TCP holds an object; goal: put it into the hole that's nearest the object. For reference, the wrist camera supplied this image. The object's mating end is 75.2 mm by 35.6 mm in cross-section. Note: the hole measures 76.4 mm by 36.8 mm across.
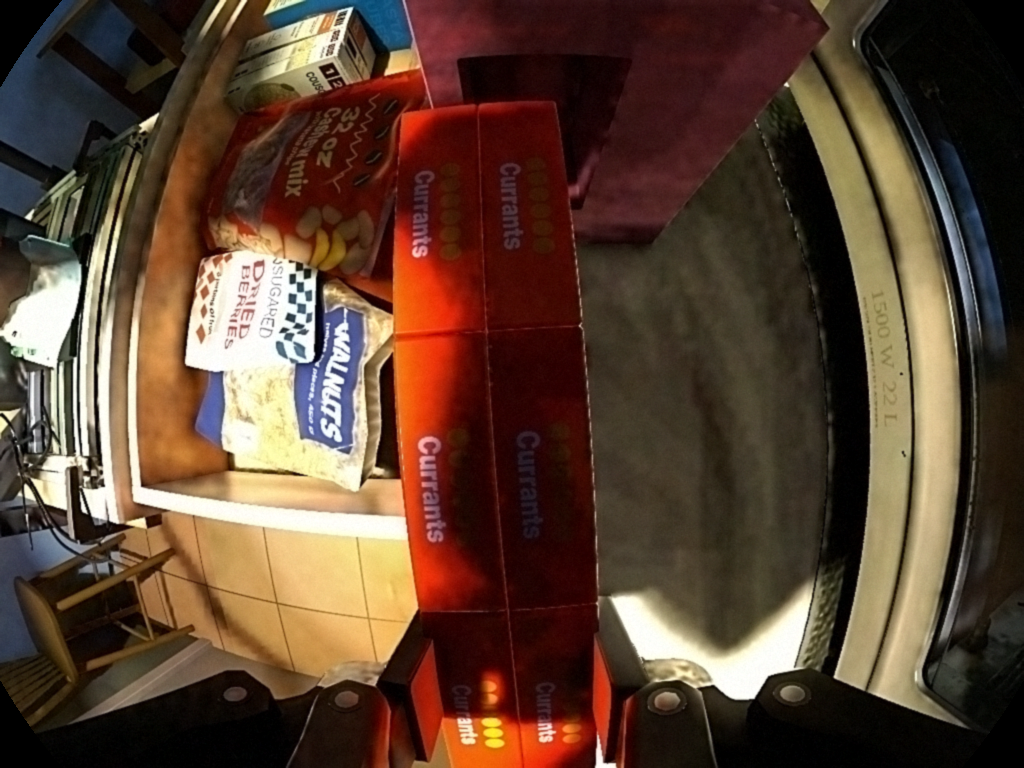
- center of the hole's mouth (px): (537, 152)
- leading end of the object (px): (487, 182)
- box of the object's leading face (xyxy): [401, 98, 555, 235]
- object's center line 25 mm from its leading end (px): (491, 256)
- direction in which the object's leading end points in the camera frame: [-0.06, -1.00, 0.06]
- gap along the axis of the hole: 2.2 mm
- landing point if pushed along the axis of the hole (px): (487, 176)
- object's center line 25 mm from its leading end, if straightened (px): (491, 256)
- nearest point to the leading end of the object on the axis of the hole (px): (538, 158)

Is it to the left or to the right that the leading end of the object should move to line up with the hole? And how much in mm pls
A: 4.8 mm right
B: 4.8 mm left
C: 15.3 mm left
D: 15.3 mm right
D

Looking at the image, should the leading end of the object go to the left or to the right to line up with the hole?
right

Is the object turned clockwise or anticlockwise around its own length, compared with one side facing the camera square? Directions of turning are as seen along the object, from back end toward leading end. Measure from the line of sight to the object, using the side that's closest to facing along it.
anticlockwise

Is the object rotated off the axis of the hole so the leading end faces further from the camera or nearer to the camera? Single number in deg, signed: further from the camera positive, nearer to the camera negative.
0.3

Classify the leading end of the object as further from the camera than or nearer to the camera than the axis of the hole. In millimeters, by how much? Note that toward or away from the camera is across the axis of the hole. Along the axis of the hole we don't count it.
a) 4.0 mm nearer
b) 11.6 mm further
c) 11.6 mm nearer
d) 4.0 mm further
b

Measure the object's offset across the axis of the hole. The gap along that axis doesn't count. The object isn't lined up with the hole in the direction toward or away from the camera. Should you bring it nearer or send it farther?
Nearer
